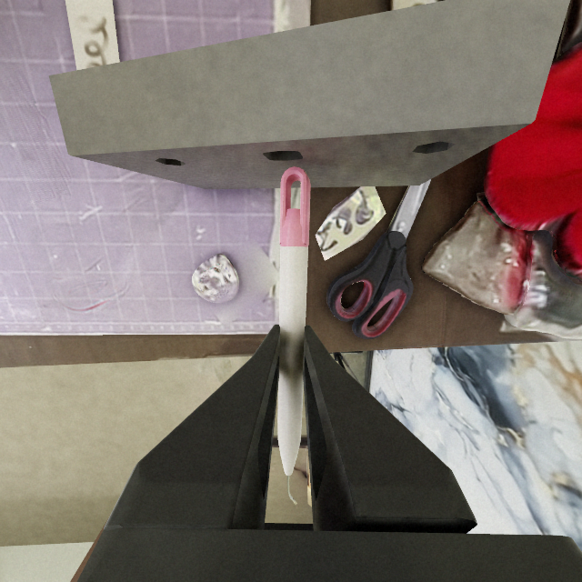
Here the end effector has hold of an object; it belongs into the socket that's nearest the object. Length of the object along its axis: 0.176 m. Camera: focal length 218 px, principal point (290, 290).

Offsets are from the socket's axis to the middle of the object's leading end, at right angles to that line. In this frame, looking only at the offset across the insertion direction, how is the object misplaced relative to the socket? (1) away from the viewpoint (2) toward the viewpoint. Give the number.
1

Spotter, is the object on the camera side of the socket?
No

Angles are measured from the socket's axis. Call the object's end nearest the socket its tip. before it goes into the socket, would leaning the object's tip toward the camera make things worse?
no

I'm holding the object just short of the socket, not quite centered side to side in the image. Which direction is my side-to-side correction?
Leftward.

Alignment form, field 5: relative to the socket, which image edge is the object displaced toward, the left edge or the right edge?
Right edge
